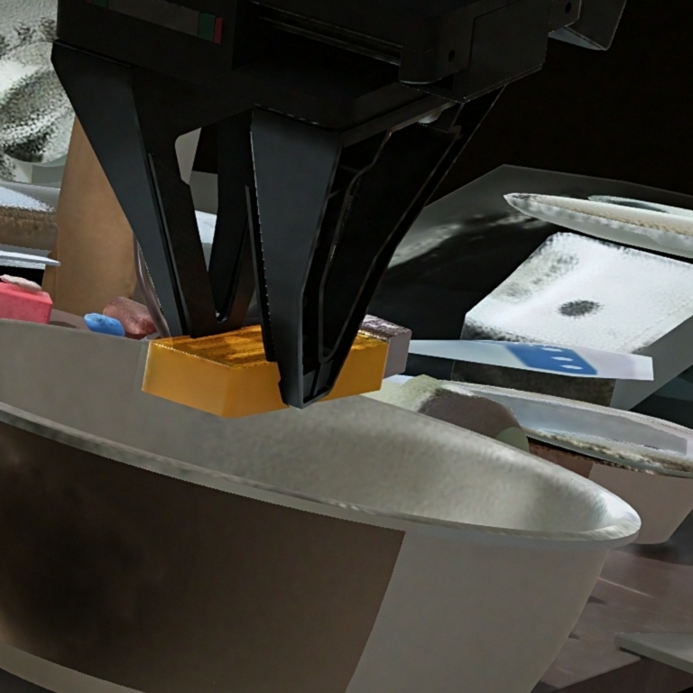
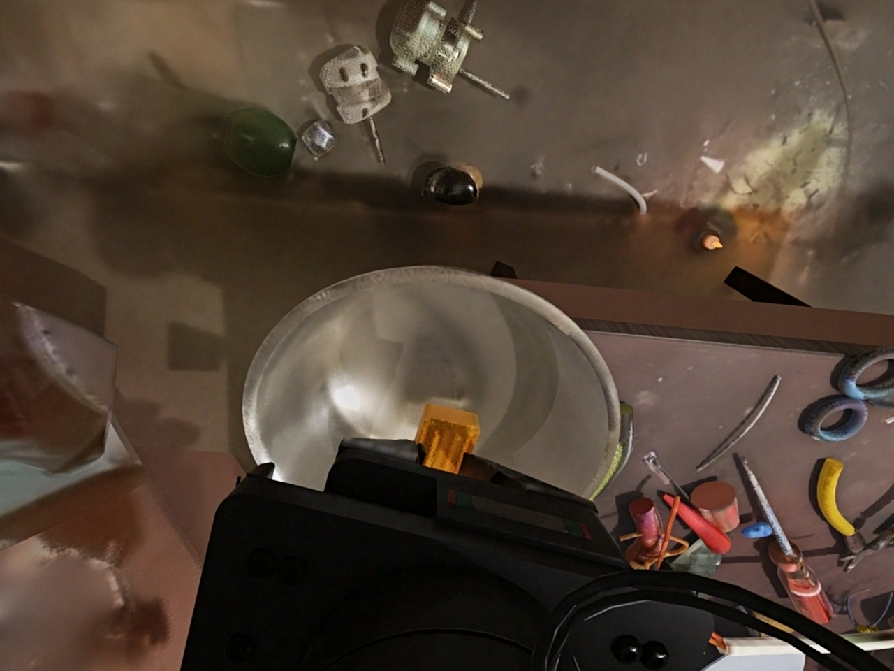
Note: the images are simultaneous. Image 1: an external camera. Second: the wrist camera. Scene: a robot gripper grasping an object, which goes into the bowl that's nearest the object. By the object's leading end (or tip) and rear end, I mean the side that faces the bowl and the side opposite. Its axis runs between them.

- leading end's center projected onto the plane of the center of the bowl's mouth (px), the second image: (427, 469)
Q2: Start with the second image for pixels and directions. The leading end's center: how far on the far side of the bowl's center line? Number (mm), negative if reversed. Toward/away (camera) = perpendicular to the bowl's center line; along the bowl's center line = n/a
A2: 16.2
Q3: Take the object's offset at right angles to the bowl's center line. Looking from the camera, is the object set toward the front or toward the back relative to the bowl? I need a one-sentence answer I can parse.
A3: It is set toward the back.
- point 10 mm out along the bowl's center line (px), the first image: (268, 377)
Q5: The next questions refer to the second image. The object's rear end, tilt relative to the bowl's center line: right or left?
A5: right
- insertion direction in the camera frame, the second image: [0.02, -0.47, 0.88]
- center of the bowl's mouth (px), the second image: (429, 443)
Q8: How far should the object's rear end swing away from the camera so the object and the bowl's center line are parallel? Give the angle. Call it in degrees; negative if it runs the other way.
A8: 6.0
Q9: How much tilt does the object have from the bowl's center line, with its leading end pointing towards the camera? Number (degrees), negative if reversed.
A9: -6.0
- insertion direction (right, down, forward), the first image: [-0.24, 0.96, 0.11]
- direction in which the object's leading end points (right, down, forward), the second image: [-0.02, -0.38, 0.92]
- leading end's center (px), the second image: (427, 481)
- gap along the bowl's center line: 7.4 mm
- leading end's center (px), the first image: (290, 384)
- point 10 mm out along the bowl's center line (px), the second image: (428, 459)
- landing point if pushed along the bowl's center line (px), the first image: (282, 416)
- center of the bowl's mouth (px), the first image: (257, 421)
